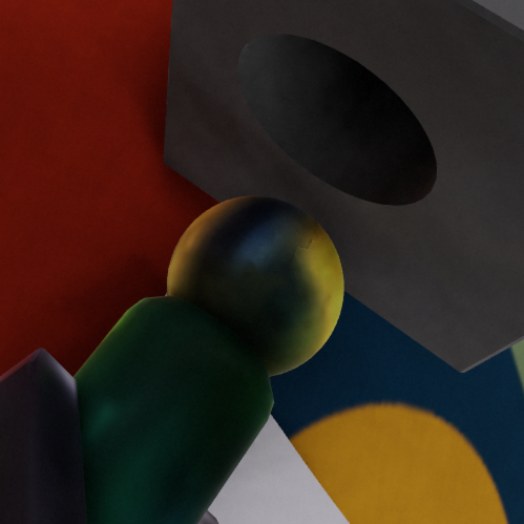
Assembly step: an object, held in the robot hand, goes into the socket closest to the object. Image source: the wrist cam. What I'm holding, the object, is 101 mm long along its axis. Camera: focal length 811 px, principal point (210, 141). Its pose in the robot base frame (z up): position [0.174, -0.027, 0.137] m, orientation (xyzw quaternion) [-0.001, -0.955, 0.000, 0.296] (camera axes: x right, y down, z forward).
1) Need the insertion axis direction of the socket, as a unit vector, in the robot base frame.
[-0.72, -0.70, 0.00]
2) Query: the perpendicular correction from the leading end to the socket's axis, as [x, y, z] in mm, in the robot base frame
[9.9, -10.1, 12.5]
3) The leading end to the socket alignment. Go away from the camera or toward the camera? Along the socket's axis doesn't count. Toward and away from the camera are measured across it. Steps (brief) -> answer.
Leading end at (303, 218), socket at (331, 124)
Gap along the axis ≈ 5.5 mm
Pushed straight in, it lands at (323, 192)
Its miss has a component of 59.3 px away from the camera
Scale that way ≈ 3.24 px/mm
Offset = 59.3 / 3.24 = 18.3 mm
=> toward
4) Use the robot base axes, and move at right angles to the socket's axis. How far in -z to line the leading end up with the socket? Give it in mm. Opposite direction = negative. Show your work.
Move right ≈ -4.8 mm, along [-0.58, 0.60, 0.55]
Move away from the camera ≈ -18.3 mm, along [-0.39, 0.40, -0.83]
z: -4.8 × 0.55 + -18.3 × -0.83 = 12.5 mm
=> -12.5
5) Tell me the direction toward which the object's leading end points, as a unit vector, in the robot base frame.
[-0.71, -0.70, 0.01]
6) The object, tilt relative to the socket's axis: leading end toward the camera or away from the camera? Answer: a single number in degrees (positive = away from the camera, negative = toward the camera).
-1
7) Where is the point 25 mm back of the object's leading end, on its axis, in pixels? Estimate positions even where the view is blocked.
(206, 351)
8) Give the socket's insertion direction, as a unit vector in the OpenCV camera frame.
[0.59, -0.70, 0.41]
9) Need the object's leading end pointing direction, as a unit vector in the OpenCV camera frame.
[0.59, -0.70, 0.39]
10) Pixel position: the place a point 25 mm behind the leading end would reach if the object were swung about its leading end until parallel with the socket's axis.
(206, 351)
